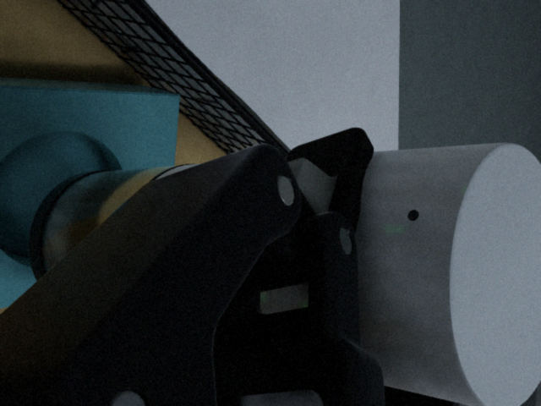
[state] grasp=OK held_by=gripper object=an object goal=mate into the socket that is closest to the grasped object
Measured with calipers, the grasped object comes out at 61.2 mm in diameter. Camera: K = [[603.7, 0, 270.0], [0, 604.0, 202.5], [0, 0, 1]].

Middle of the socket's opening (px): (61, 201)
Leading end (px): (98, 242)
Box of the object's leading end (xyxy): [27, 171, 159, 314]
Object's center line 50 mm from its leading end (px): (166, 248)
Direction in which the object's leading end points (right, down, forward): [-0.70, 0.01, 0.71]
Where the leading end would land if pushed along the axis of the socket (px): (73, 225)
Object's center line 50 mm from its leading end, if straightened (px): (158, 285)
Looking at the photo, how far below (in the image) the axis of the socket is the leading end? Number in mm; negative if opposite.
12.6
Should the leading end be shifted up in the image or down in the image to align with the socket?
Up
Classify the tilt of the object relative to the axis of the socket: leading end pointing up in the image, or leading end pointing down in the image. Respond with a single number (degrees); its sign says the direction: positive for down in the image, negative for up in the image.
15
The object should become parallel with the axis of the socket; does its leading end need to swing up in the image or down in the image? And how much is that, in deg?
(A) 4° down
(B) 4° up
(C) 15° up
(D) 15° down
C
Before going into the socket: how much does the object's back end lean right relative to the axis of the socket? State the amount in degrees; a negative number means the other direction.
6
